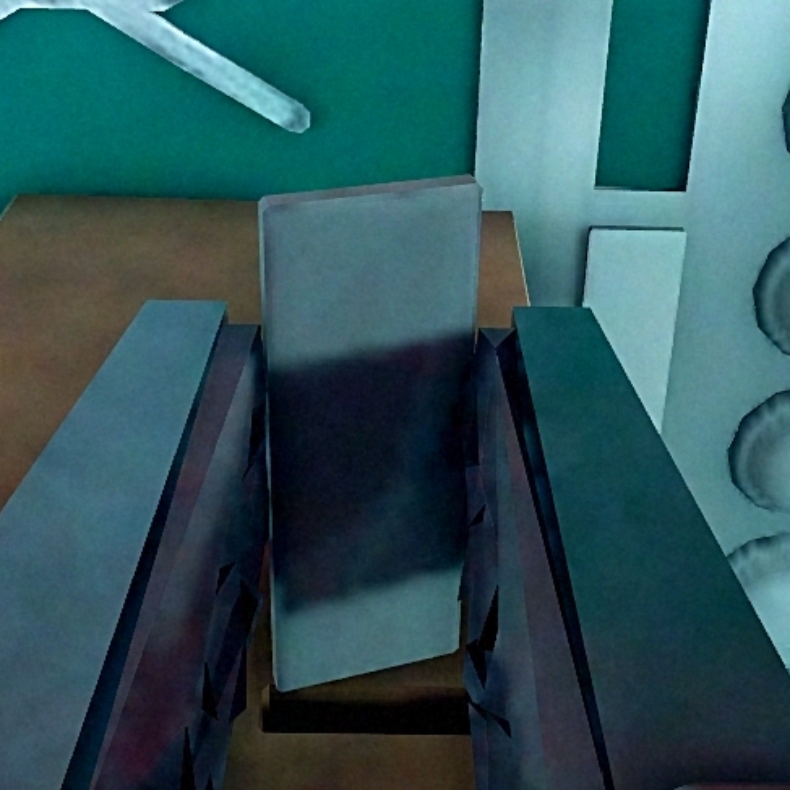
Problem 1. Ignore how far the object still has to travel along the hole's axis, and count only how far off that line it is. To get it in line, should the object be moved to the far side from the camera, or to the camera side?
To the camera side, 1.0 mm.
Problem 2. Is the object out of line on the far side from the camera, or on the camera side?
On the far side from the camera, 1.0 mm.
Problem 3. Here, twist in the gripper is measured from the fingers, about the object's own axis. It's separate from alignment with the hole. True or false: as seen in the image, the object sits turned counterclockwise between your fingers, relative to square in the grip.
True
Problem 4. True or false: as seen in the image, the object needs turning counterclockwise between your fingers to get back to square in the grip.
False
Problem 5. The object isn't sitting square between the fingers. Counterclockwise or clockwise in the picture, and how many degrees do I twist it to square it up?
Clockwise, 17°
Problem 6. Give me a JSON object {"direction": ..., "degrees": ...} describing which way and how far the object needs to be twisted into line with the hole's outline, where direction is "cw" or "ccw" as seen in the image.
{"direction": "cw", "degrees": 17}
